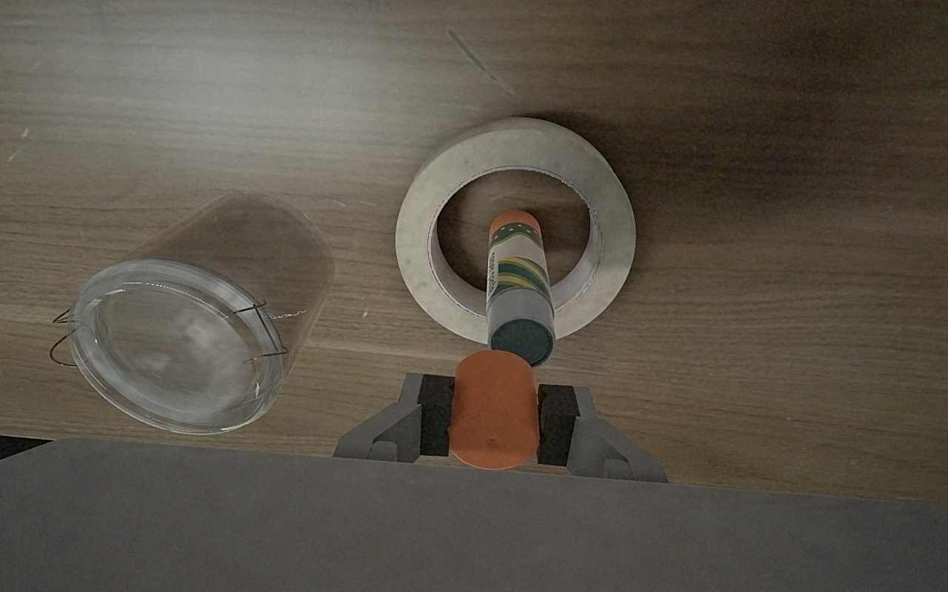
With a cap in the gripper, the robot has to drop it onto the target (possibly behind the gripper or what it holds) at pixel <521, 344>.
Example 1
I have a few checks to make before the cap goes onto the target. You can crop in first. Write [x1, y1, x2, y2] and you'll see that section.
[360, 300, 560, 500]
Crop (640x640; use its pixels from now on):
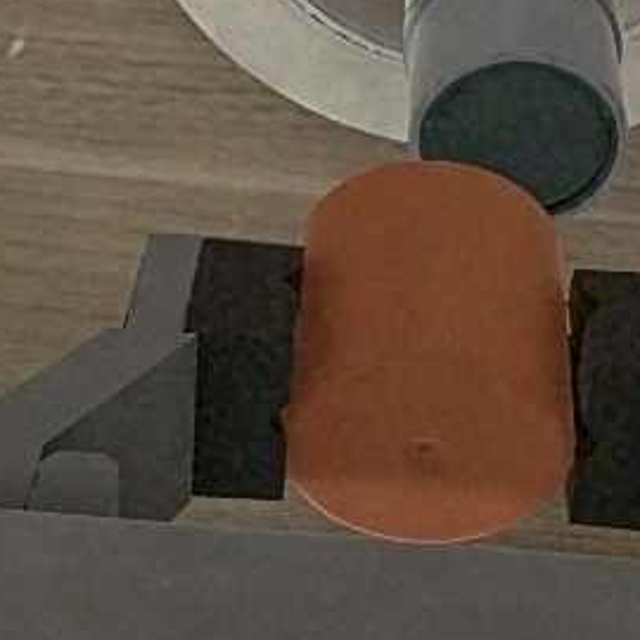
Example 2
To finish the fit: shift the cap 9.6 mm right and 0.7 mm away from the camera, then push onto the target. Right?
Not yet. Tilt the cap's tail end 5 degrees toward the camera, pivoting on its leading end. Then make that move, and slide it straight on.
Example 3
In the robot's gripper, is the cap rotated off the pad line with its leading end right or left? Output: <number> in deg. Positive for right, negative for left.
0
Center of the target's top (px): (518,144)
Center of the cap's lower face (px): (429,259)
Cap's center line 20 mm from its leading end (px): (425,417)
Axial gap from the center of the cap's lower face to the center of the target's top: 20.0 mm
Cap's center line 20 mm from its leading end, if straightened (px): (426,405)
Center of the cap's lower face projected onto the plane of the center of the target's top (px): (431,140)
